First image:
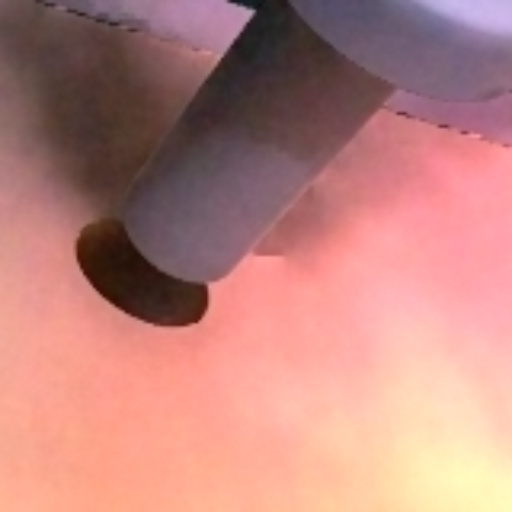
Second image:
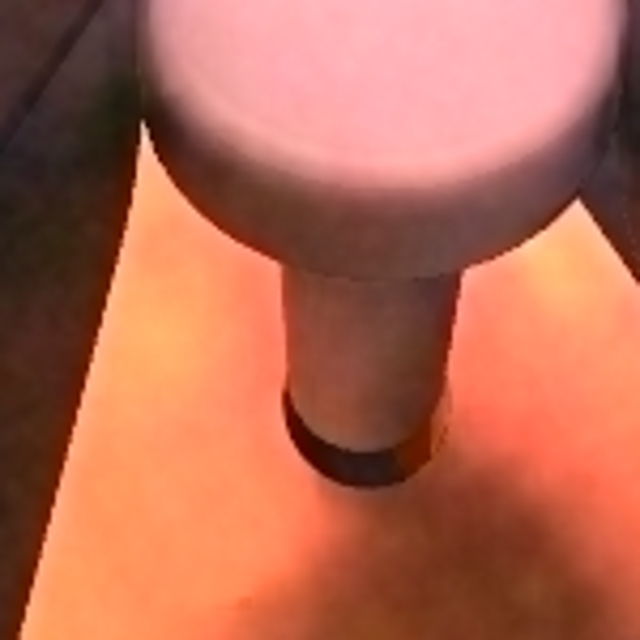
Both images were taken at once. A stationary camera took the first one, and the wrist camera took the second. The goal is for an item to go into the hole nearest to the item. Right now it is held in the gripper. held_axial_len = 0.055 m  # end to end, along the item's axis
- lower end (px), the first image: x=179, y=230
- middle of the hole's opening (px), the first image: x=143, y=272
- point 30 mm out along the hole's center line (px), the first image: x=273, y=70
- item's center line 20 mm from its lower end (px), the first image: x=270, y=118
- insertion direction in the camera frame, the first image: [-0.53, 0.65, 0.55]
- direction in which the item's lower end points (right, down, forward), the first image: [-0.55, 0.51, 0.66]
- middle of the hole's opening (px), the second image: x=366, y=399
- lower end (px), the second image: x=366, y=376
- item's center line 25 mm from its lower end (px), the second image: x=373, y=225
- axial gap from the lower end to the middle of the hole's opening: 7 mm
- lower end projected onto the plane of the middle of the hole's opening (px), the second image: x=358, y=400
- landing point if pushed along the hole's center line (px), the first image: x=149, y=276
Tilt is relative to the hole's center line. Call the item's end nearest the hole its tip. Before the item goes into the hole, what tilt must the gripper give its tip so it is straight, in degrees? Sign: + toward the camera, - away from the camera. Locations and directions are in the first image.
+9°
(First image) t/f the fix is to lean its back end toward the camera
false
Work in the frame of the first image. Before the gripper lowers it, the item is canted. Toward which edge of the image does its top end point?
Right
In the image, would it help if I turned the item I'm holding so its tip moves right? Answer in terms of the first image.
Yes
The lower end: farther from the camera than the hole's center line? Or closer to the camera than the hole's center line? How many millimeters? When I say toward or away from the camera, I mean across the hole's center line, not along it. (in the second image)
0 mm
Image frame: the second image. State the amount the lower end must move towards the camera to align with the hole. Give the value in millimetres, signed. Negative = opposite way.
0
